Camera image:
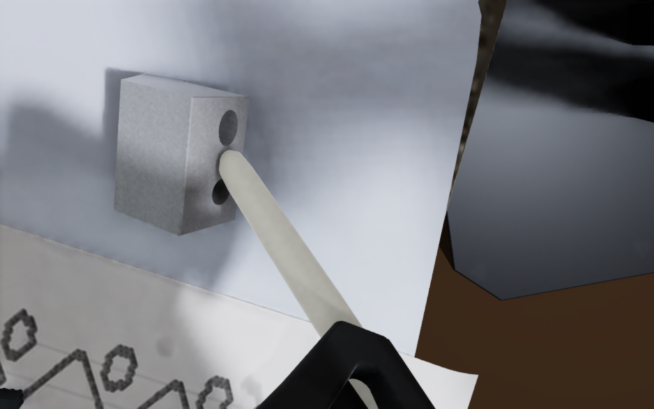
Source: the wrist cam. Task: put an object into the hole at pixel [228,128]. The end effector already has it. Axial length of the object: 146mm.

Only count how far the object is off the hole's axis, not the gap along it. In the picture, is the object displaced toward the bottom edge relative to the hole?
Yes

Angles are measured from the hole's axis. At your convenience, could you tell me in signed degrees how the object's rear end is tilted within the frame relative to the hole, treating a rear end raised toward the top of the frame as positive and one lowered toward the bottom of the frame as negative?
-24°

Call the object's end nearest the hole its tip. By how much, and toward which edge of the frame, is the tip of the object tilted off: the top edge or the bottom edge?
24° toward the top edge

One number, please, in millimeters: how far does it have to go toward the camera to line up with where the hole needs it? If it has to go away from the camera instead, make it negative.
+1 mm

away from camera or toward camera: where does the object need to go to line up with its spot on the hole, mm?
toward camera, 1 mm

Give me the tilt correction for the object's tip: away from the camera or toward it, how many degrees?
Toward the camera, 21°

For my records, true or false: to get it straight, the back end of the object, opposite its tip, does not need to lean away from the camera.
False
